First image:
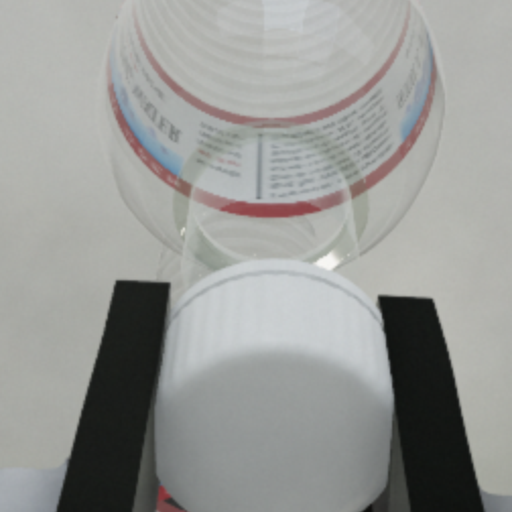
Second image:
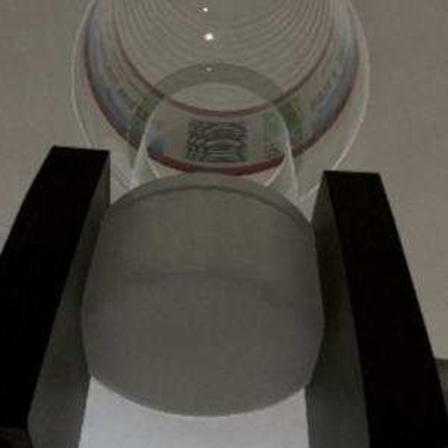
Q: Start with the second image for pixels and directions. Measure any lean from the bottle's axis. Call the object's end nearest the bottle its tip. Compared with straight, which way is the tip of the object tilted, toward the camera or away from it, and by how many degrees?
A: Toward the camera, 5°
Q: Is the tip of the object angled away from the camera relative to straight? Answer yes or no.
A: no
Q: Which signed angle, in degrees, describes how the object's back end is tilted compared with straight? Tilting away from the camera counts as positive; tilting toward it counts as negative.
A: +5°
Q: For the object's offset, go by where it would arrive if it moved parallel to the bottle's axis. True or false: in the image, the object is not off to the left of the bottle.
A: False
